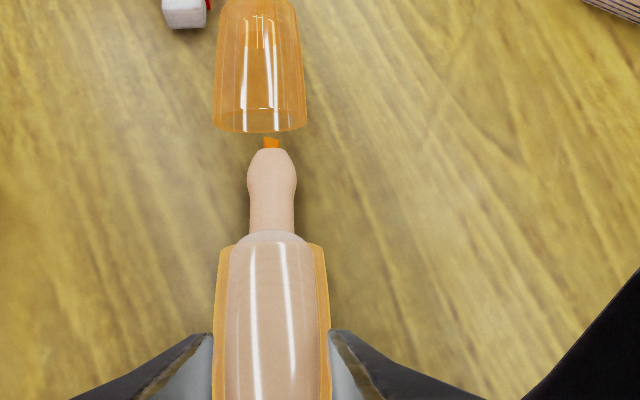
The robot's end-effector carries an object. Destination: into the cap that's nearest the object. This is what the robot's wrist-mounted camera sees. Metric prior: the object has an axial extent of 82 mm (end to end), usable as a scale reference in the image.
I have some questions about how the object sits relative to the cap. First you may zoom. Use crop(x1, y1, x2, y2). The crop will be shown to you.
crop(160, 40, 410, 290)
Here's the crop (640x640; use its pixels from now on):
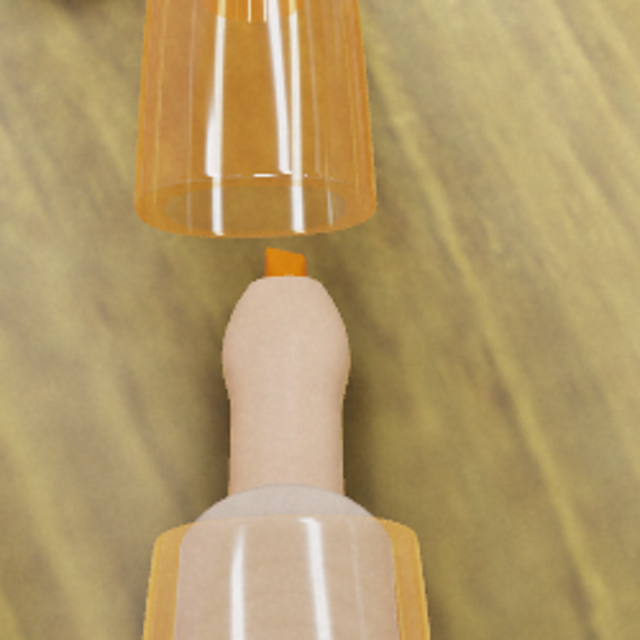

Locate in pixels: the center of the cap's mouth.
(255, 209)

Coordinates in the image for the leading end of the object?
(285, 248)

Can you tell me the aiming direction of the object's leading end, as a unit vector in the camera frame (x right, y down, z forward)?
[-0.04, -0.90, 0.44]

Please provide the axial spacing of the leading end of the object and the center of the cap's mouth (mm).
2.8 mm

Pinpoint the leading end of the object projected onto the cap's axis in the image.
(256, 234)

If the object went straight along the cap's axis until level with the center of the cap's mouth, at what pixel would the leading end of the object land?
(284, 224)

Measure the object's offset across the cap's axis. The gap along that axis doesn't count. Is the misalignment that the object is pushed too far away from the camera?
Yes

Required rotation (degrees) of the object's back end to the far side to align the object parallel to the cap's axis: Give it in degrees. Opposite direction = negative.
+10

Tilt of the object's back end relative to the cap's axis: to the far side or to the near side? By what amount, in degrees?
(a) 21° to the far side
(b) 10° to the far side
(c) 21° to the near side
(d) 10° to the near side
d

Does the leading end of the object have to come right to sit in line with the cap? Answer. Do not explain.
No

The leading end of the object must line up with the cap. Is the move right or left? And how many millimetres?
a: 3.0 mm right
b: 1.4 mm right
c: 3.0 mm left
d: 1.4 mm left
c

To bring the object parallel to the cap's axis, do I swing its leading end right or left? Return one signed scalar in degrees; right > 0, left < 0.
-1

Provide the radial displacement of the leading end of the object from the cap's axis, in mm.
5.0 mm
